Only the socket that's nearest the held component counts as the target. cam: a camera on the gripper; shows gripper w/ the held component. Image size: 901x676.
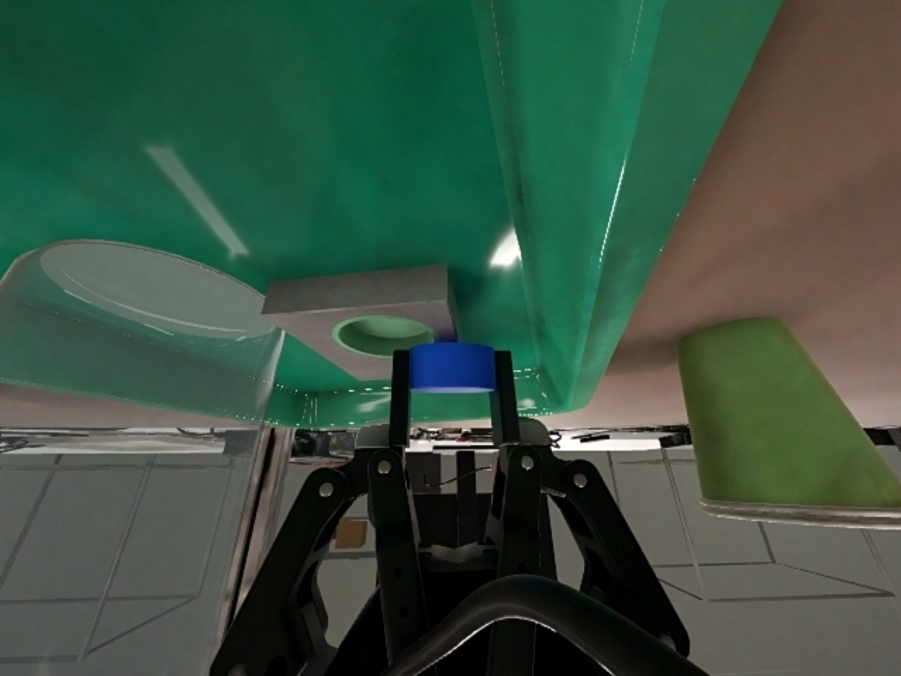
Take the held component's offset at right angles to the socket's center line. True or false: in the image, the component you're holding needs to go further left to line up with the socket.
True
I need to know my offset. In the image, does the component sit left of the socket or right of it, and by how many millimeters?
Right of it, 28.3 mm
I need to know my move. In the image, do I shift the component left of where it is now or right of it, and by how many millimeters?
Left of it, 28.3 mm
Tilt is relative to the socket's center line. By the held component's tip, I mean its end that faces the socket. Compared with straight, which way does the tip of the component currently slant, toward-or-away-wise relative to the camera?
Toward the camera
